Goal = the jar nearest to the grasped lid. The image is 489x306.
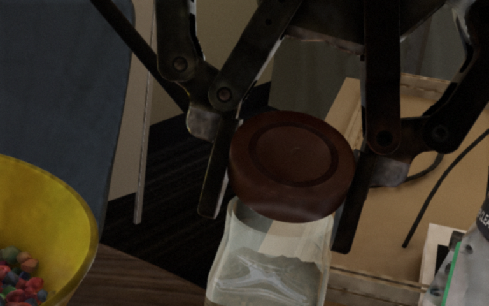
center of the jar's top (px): (280, 213)
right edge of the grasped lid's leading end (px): (347, 188)
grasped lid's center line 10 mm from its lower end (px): (292, 157)
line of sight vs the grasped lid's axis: 44°
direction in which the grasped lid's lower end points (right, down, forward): [-0.14, 0.69, 0.71]
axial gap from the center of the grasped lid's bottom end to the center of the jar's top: 11.3 mm
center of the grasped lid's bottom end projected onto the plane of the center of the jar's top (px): (283, 204)
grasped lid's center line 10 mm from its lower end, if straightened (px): (291, 150)

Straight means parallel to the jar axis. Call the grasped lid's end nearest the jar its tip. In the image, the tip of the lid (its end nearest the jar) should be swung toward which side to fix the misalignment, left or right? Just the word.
right

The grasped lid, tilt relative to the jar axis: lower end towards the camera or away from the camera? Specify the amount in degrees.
away, 23°

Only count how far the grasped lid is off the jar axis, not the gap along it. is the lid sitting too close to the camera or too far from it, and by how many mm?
too far from the camera, 7.9 mm

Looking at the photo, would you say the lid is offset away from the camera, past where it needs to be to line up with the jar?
Yes
